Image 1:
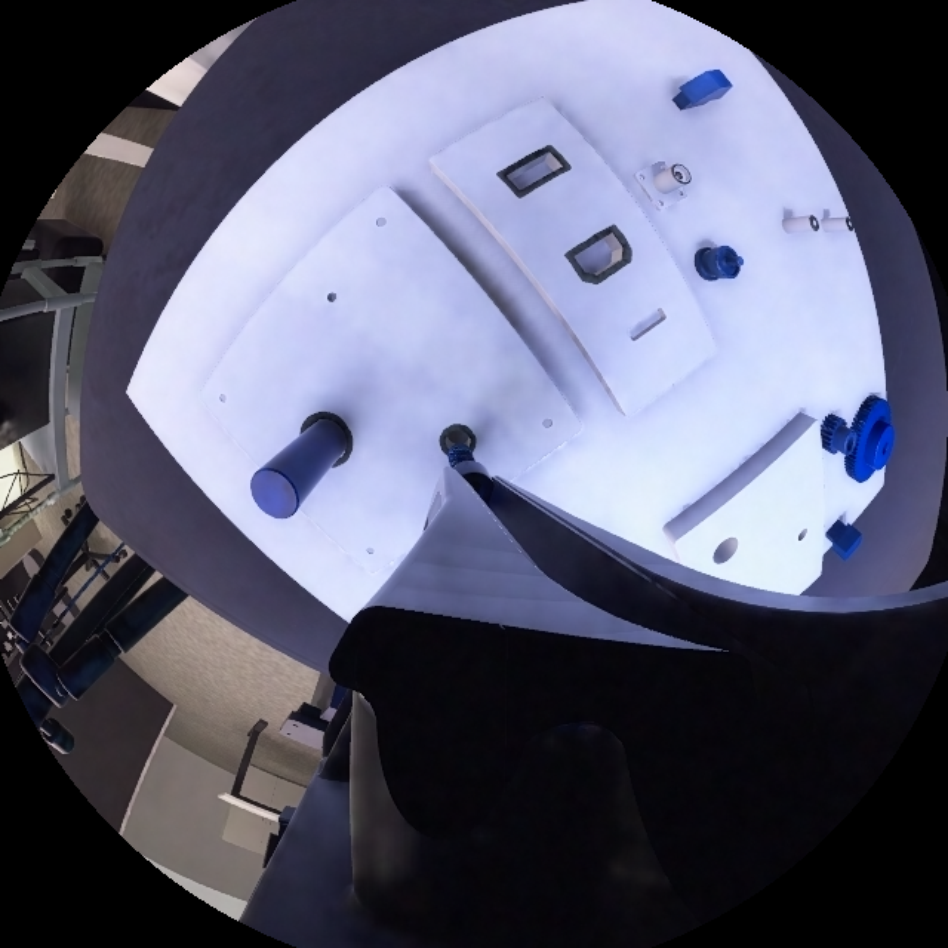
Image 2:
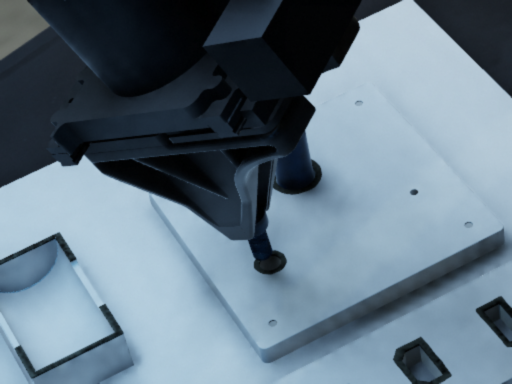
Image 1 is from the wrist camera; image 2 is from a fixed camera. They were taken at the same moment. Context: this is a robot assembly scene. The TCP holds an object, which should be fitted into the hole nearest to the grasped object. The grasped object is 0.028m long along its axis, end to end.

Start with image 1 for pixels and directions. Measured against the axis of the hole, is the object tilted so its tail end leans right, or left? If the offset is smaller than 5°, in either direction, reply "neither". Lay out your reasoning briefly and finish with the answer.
Leading end at [459, 453]
20 mm back along its center line: [468, 479]
If it were straight, that would be at [457, 479]
The difference has a component of 10.2 px right
At about 3.48 px/mm, that's 10.2 / 3.48 = 2.9 mm
Its tail end leans asin(2.9 / 20) = 8° that way, so its leading end points left
So: right
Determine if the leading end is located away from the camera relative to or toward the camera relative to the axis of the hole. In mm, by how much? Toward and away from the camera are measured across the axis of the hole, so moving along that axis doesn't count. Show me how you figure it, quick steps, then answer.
Image 1: leading end at [459, 453], hole at [457, 442]
Image 2: leading end at [262, 253], hole at [270, 262]
Let g be the gap along the axis, d the offset away from image 1's camera, and s the offset to the right in image 1
s ≈ 0.8 mm
In image 1 it looks 3.8 mm out along the axis: 0.35 g + 0.94 d - 0.01 s = 3.8
In image 2 it looks 4.3 mm out along the axis: 0.69 g + 0.3 d - 0.66 s = 4.3
Solving: g = 6.2 mm, d = 1.7 mm
So: away, 1.7 mm
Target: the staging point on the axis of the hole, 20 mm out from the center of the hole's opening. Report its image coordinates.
[456, 465]
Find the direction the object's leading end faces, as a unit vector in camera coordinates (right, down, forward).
[-0.16, -0.43, 0.89]
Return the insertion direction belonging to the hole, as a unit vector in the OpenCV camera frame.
[-0.02, -0.43, 0.90]
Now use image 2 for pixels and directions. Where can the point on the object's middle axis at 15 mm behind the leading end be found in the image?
[255, 231]
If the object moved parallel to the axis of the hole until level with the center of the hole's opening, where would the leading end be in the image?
[265, 263]
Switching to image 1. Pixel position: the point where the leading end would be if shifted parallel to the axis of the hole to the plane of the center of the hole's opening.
[459, 447]
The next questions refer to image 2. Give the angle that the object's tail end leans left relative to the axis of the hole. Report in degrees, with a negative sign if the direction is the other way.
3
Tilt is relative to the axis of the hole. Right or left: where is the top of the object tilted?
left
